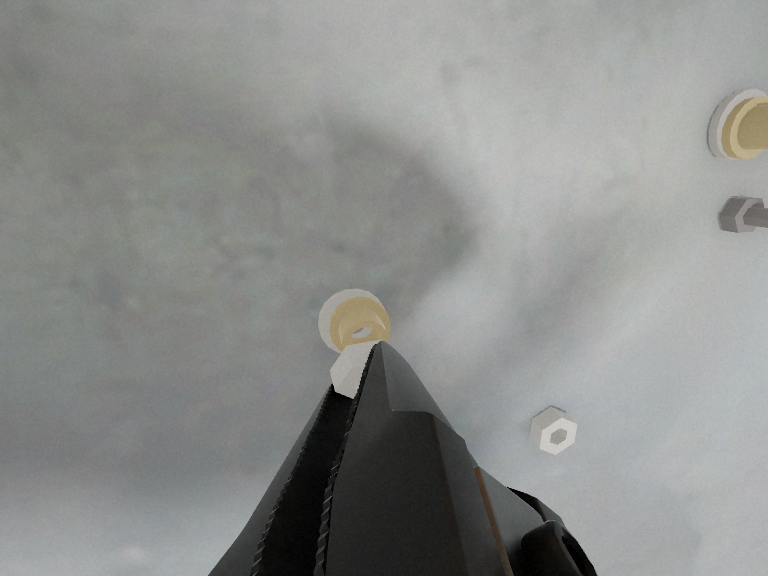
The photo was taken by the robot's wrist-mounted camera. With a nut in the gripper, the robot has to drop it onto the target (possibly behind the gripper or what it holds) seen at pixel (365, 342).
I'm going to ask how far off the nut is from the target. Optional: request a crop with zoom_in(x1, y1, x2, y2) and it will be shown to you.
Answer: zoom_in(290, 290, 430, 430)
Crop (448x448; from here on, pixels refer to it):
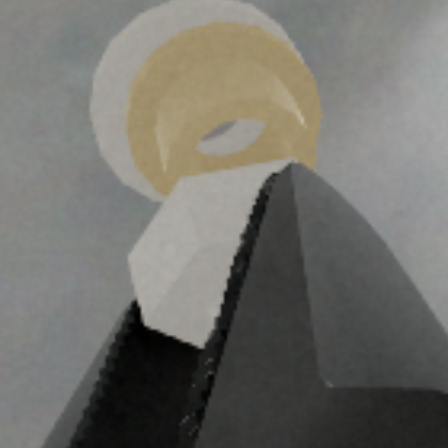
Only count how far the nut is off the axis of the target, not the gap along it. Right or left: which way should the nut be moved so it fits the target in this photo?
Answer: right
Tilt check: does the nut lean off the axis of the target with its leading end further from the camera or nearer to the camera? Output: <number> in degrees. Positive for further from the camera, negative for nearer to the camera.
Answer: -19
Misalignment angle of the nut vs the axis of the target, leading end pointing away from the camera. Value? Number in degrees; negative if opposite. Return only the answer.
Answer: -19
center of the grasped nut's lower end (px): (237, 235)
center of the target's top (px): (241, 168)
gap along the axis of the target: 8.5 mm
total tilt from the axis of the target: 19°
